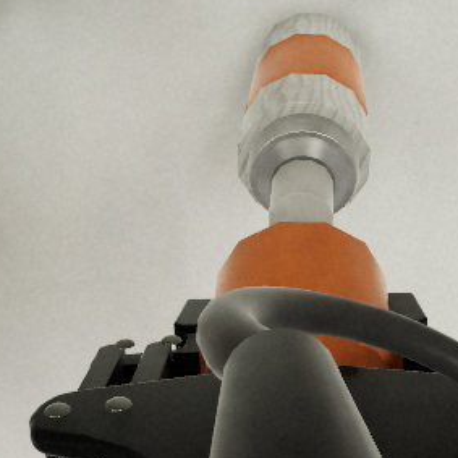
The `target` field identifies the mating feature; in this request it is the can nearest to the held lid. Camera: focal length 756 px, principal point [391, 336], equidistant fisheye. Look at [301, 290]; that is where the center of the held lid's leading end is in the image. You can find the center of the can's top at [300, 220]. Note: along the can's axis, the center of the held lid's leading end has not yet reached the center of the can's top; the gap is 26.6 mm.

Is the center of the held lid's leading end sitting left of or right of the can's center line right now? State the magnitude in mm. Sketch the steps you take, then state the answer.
Leading end at [301, 290], can at [300, 220]
Gap along the axis ≈ 26.6 mm
Pushed straight on, it lands at [303, 232]
Its miss has a component of 2.6 px right
Scale that way ≈ 3.55 px/mm
Offset = 2.6 / 3.55 = 0.7 mm
Answer: 0.7 mm right
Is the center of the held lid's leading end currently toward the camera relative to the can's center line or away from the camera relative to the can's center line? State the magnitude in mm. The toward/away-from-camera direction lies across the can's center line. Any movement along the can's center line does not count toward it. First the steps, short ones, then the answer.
Leading end at [301, 290], can at [300, 220]
Gap along the axis ≈ 26.6 mm
Pushed straight on, it lands at [303, 232]
Its miss has a component of 11.9 px away from the camera
Scale that way ≈ 2.96 px/mm
Offset = 11.9 / 2.96 = 4.0 mm
Answer: 4.0 mm away
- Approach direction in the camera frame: [-0.07, -0.66, 0.74]
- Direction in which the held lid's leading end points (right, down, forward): [-0.10, -0.66, 0.74]
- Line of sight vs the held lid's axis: 38°
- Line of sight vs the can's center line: 33°
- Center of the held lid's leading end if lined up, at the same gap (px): [298, 277]
